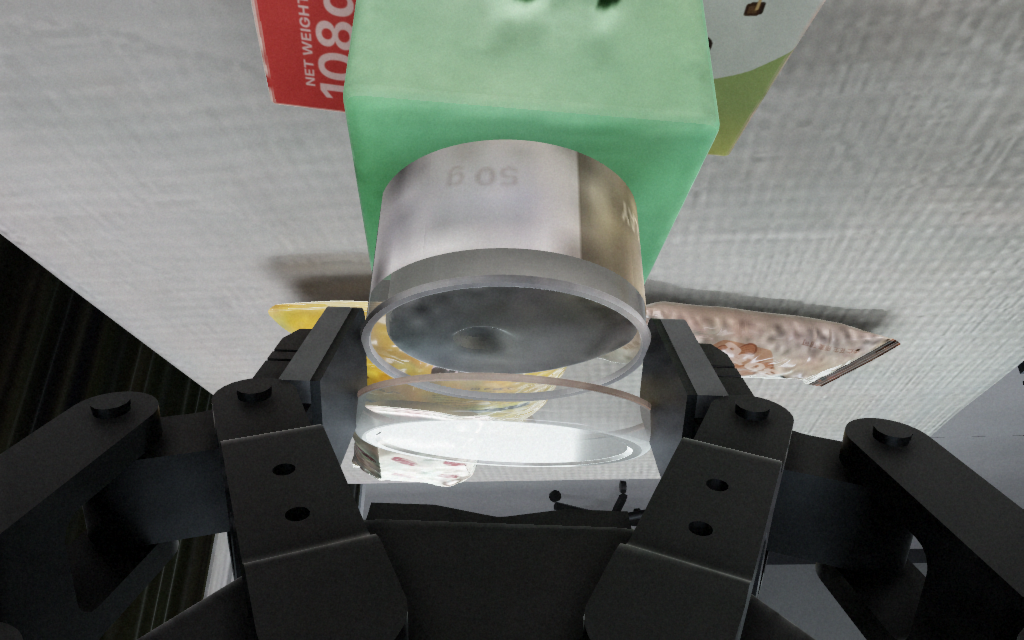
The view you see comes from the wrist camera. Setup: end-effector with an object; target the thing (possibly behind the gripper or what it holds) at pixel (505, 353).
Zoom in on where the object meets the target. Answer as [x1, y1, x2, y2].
[240, 70, 810, 640]
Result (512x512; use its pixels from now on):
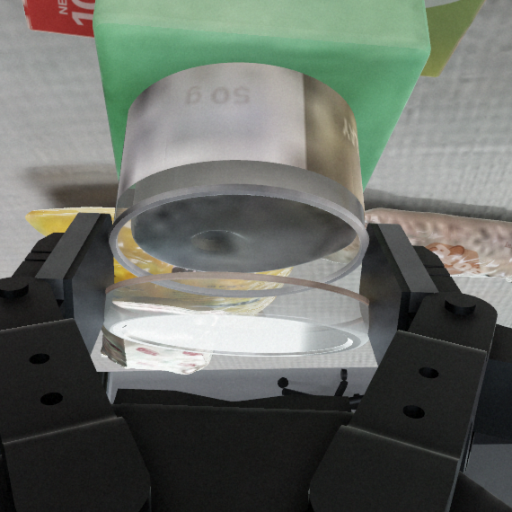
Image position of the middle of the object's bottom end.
(238, 305)
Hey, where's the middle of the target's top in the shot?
(238, 254)
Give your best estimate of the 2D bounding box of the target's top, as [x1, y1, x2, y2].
[107, 191, 370, 299]
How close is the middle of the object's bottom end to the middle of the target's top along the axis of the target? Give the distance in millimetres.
8.5 mm
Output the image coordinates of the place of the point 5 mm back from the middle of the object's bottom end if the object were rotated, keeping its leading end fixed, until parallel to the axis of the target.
(238, 325)
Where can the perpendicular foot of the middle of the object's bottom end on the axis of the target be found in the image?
(238, 289)
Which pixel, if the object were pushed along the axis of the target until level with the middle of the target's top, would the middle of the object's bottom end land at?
(238, 271)
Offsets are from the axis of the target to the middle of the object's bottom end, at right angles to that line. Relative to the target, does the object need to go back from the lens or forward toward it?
Forward toward the lens, 10.3 mm.
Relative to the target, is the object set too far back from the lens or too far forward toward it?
Too far back from the lens, 10.3 mm.
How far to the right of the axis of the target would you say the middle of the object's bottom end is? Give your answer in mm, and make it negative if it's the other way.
0.1
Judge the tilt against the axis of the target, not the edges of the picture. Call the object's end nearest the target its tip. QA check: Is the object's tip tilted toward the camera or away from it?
The tip is tilted 8° toward the camera.
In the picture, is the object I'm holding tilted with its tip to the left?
No
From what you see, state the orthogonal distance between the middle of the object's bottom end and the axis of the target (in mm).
10.3 mm
